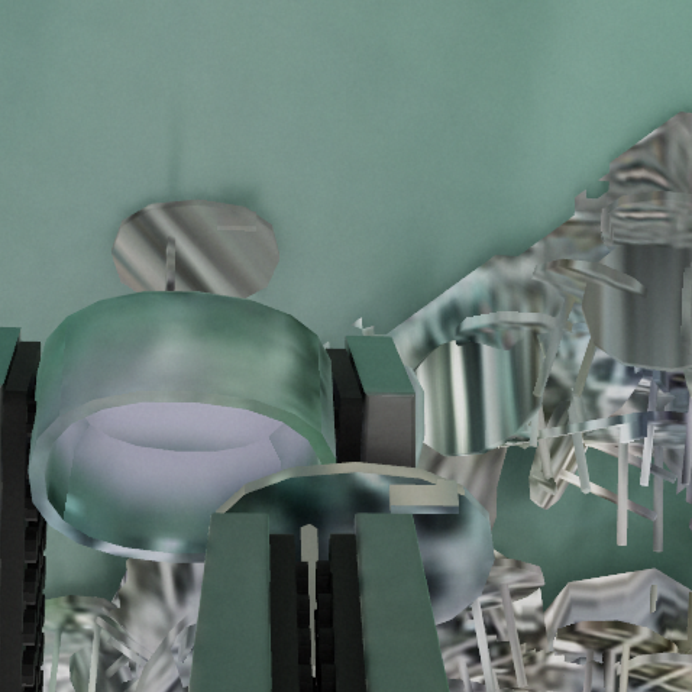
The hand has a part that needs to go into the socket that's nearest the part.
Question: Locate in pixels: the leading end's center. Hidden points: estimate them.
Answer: [350, 548]
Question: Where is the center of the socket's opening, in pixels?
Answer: [182, 480]
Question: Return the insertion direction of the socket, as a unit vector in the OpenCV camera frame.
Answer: [-0.04, -0.68, 0.73]
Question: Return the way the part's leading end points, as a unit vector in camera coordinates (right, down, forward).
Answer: [-0.03, -0.61, 0.79]
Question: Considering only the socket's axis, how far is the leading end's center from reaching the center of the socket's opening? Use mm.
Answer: 9.9 mm
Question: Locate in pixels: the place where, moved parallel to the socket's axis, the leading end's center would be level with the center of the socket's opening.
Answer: [345, 457]
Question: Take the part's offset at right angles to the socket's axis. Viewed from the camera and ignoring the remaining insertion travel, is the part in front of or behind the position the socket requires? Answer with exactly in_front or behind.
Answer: in_front
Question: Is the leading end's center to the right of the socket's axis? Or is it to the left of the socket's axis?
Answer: Right
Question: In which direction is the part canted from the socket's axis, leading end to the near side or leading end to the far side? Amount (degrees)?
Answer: 5 deg to the far side
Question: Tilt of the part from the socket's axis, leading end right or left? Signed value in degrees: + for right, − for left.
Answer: 1
